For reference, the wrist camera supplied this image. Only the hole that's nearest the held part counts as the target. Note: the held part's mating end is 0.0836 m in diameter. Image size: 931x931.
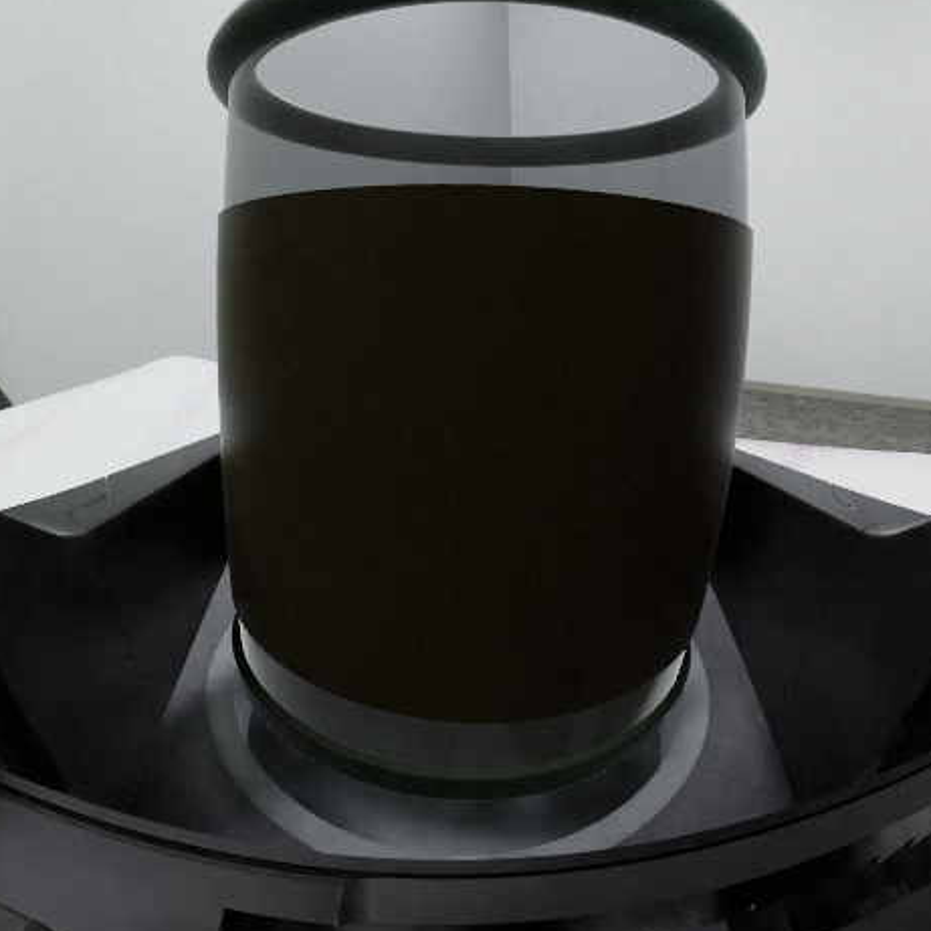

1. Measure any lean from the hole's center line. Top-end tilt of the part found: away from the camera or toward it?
The top end is tilted 7.6° away from the camera.
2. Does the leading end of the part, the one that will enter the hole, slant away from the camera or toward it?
toward
